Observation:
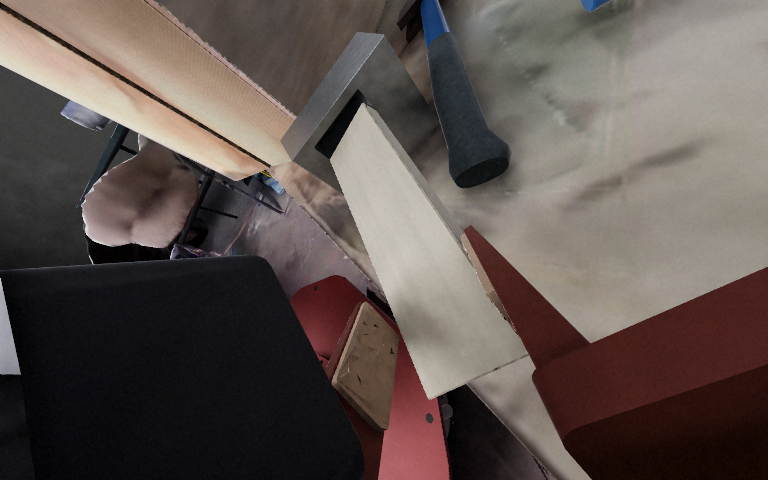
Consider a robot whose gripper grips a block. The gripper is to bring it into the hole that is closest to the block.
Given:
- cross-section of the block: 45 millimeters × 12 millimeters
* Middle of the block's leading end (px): [351, 136]
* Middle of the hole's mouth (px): [343, 126]
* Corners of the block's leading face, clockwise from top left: [362, 101], [376, 110], [343, 165], [329, 159]
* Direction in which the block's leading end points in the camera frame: [-0.36, -0.76, 0.54]
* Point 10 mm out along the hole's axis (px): [348, 130]
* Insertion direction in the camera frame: [-0.47, -0.59, 0.66]
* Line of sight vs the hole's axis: 25°
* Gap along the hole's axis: 9.5 mm
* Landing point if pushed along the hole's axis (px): [346, 132]
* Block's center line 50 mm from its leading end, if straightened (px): [386, 165]
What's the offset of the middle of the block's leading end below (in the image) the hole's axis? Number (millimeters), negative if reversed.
+4.2
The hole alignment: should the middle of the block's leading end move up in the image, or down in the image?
Up
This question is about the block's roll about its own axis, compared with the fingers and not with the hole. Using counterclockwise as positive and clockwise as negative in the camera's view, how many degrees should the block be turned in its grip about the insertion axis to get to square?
-16°
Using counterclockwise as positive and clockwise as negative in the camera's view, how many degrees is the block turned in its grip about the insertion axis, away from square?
+16°
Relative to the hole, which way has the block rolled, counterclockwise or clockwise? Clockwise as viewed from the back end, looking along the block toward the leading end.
Counterclockwise
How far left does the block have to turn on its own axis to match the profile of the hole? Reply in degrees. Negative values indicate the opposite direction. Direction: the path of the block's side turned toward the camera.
-15
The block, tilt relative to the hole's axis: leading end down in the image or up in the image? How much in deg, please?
Up, 12°
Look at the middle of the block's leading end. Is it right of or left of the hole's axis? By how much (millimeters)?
Right, 2.1 mm
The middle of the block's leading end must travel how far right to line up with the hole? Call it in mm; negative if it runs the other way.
-2.1
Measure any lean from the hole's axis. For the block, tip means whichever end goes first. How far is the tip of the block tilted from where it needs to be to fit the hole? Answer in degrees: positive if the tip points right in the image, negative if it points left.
+6°
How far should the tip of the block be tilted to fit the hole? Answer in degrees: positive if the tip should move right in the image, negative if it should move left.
-6°
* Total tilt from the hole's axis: 13°
